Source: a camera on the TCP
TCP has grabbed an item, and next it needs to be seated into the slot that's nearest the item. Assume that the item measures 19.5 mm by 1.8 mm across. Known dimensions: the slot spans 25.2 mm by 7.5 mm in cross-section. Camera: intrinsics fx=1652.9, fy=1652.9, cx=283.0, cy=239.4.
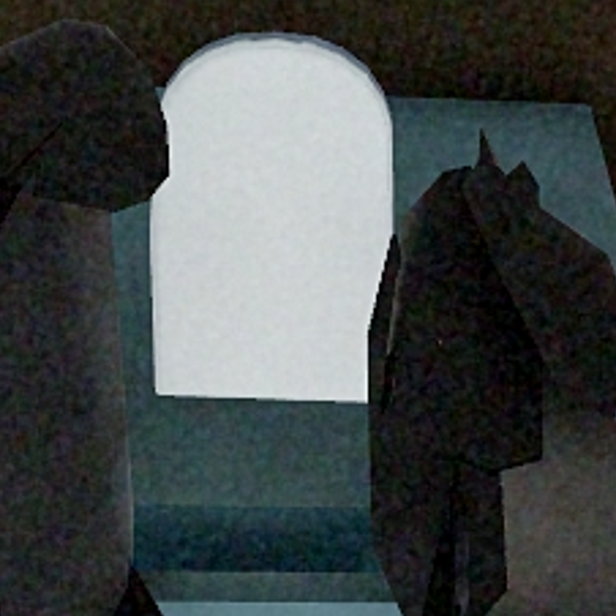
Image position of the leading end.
[268, 392]
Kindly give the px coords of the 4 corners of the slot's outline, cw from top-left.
[120, 504], [376, 507], [383, 572], [118, 570]
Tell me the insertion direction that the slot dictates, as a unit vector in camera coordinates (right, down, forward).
[-0.10, 0.69, 0.71]
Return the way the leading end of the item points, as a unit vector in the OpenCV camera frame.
[-0.02, 0.75, 0.66]
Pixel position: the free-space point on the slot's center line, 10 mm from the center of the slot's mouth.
[259, 477]
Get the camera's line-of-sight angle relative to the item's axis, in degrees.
43.2
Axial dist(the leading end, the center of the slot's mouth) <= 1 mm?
no
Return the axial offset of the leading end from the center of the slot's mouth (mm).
23
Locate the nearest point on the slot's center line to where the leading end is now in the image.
[272, 390]
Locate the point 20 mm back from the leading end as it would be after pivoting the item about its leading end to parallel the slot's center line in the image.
[291, 231]
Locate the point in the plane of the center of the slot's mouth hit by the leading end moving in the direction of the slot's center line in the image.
[247, 540]
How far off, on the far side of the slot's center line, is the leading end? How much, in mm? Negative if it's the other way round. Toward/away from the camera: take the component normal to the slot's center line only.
0
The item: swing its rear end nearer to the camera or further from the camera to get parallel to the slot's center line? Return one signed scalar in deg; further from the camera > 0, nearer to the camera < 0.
-3.9
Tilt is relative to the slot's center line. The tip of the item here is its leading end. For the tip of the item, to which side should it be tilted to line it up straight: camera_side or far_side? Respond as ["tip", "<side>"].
["tip", "far_side"]
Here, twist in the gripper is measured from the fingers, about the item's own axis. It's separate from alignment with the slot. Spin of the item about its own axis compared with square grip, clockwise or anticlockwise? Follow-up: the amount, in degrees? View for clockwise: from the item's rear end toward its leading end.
0.5 degrees anticlockwise
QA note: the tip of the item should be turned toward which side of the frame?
Left
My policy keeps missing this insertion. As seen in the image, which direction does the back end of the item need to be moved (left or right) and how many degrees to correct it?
Right, 4.8 degrees
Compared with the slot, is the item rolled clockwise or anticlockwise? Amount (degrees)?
4.8 degrees clockwise
